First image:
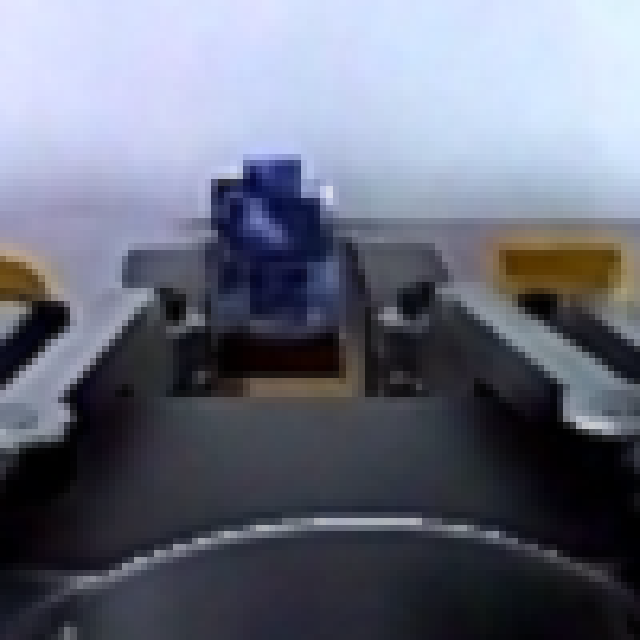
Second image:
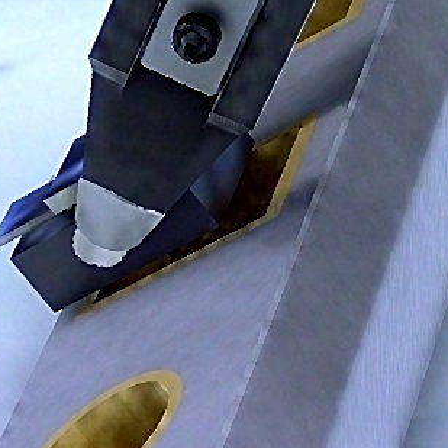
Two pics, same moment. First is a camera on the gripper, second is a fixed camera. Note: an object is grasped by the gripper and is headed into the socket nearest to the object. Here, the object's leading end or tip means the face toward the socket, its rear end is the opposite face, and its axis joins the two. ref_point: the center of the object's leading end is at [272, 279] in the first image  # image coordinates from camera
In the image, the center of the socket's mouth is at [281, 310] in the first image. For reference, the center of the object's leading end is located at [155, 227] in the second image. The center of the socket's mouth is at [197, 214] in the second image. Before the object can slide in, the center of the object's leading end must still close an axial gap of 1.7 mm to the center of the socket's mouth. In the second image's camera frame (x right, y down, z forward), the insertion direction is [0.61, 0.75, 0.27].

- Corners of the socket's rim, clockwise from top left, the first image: [217, 245], [341, 246], [349, 380], [216, 379]
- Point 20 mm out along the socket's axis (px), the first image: [286, 223]
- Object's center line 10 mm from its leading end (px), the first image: [275, 236]
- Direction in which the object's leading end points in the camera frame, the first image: [-0.03, 0.75, 0.66]
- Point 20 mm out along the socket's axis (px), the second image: [97, 92]
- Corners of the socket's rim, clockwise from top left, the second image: [135, 213], [301, 125], [264, 215], [93, 304]
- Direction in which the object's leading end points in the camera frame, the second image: [0.60, 0.75, 0.26]
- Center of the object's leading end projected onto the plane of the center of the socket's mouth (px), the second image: [163, 237]
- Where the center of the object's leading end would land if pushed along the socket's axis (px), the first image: [272, 286]

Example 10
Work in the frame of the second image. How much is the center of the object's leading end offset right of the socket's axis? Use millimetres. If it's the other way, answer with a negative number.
-4.9

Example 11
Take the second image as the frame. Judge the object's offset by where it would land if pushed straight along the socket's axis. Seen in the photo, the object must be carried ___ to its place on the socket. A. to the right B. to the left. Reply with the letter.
A

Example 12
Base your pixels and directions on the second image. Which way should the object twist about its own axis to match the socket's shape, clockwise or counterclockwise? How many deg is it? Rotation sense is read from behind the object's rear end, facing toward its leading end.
1 degree clockwise

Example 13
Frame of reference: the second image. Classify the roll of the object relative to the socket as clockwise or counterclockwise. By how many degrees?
1 degree counterclockwise

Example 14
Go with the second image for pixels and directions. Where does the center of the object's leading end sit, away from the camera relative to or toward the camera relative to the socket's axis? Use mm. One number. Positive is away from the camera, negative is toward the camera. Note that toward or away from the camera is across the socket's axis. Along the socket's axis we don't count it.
1.6

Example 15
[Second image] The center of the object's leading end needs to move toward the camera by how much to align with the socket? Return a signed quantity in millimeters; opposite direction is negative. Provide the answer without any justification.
1.6

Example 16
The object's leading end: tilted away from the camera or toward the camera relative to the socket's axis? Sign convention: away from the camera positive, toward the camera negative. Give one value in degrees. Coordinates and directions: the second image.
0

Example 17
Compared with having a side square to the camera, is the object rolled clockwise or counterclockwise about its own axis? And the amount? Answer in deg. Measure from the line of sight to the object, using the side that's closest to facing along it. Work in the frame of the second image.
32 degrees clockwise
